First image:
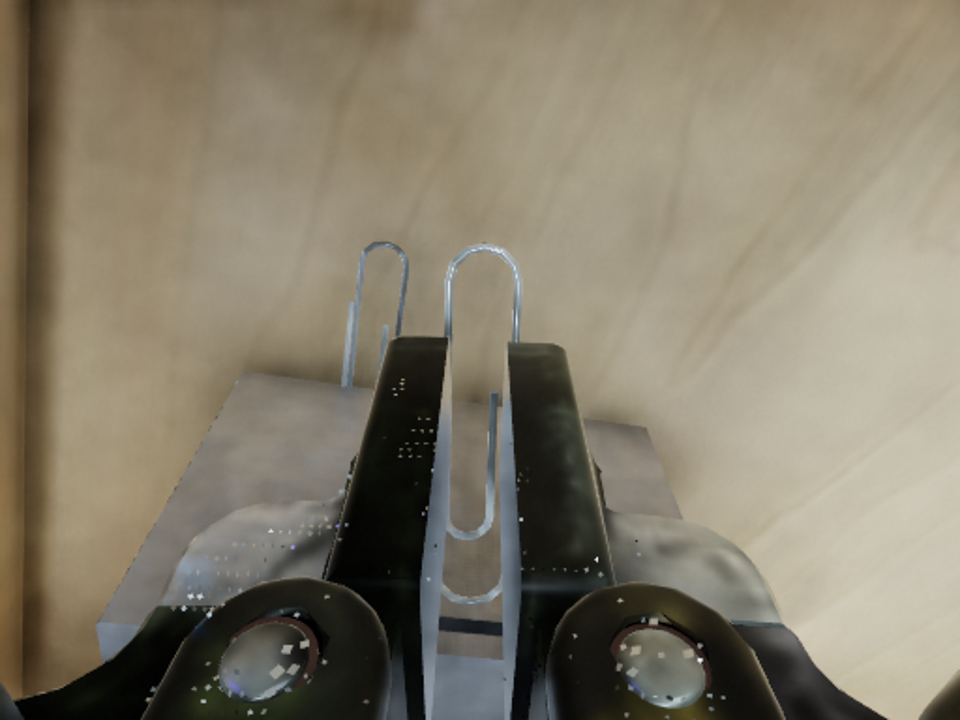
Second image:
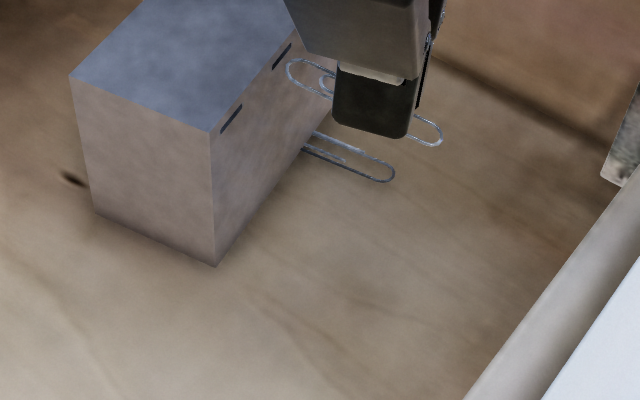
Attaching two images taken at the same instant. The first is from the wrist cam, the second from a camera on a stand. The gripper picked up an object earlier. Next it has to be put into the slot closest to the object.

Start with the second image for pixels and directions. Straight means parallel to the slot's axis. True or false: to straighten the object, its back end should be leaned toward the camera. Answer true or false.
true
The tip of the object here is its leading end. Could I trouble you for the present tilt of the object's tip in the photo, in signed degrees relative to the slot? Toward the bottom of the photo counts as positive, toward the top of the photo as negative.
-4°
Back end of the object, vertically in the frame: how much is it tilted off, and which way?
4°, down
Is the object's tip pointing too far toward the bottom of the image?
No
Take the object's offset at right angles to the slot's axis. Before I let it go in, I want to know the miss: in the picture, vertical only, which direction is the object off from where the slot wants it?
Down
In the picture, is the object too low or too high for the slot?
It's too low in the picture.
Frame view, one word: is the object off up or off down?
down
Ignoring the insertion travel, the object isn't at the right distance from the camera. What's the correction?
Bring it closer to the camera.
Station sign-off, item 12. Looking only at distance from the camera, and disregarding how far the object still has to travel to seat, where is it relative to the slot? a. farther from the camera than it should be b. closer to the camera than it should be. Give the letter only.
a
